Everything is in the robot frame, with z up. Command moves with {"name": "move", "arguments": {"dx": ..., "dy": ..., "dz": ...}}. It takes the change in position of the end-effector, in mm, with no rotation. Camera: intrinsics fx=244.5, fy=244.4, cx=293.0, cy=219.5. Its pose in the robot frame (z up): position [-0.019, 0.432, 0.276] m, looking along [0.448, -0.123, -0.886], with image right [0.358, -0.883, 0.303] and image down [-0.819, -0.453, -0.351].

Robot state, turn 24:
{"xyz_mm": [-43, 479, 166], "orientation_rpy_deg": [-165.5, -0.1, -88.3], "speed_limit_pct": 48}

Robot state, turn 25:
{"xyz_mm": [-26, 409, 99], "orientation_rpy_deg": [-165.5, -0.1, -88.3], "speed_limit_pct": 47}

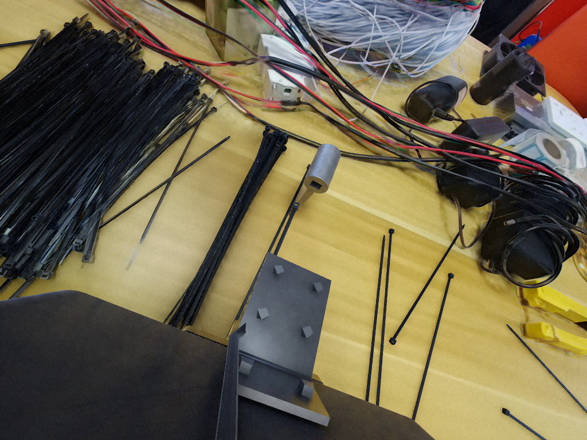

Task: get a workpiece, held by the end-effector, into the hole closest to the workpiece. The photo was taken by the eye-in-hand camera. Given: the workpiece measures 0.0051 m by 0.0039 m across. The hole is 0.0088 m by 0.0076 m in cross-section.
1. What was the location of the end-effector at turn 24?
[-43, 479, 166]
